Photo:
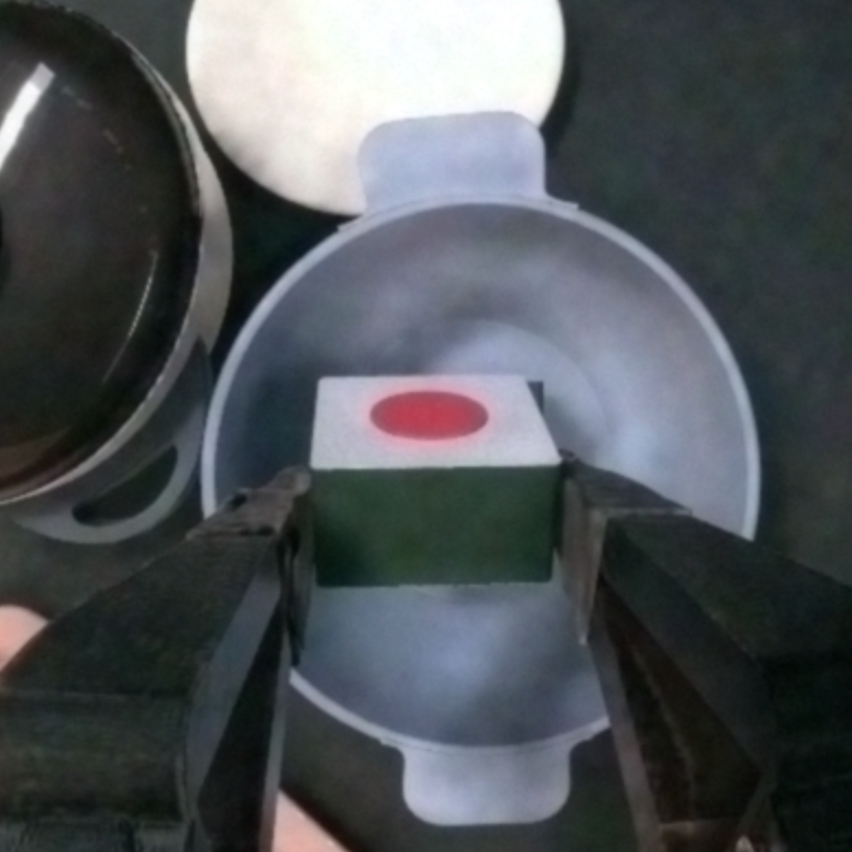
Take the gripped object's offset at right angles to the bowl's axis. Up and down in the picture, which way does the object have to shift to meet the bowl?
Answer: Down
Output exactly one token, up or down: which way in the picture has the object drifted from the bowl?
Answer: up
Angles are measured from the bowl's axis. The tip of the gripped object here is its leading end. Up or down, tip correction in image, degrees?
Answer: Down 21°
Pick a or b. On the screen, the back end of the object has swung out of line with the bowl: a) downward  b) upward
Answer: a
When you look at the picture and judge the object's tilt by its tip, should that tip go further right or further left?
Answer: The tip should go further right.
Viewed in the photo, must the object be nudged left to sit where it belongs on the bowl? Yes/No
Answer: No
